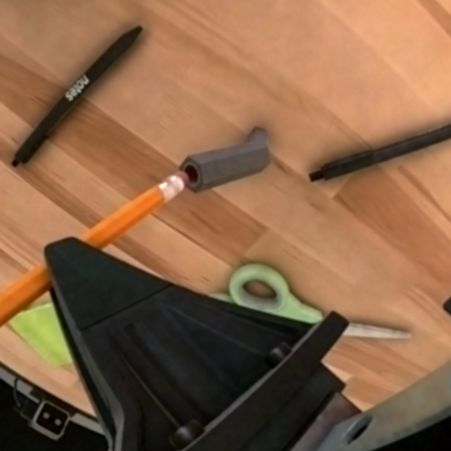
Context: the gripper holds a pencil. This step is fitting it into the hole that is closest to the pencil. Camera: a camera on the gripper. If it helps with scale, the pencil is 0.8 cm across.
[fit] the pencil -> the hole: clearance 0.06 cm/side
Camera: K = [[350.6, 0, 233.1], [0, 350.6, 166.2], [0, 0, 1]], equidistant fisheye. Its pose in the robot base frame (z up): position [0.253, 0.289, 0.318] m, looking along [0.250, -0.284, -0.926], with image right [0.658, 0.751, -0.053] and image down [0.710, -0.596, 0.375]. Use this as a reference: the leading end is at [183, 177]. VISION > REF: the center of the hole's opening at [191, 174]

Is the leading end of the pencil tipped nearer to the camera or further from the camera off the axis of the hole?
Further
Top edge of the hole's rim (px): [188, 164]
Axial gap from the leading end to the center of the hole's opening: 4.7 mm
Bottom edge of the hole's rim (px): [193, 185]
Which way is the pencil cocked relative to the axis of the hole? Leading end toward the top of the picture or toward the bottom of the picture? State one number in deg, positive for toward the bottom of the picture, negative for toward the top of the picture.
-13
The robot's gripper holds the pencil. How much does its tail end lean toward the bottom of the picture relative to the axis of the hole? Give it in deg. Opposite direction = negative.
13
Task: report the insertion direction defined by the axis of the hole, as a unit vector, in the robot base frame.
[0.48, 0.40, -0.78]
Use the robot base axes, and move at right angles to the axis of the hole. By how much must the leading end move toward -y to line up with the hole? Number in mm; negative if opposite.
0.0
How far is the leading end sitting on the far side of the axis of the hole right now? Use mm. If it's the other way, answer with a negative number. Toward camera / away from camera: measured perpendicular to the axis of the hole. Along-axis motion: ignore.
-0.2
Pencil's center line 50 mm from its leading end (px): [99, 237]
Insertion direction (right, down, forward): [0.66, -0.19, 0.73]
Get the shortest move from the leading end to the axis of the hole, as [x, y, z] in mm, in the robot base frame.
[-0.4, 0.0, -0.2]
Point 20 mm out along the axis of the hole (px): [154, 185]
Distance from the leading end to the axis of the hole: 0.4 mm
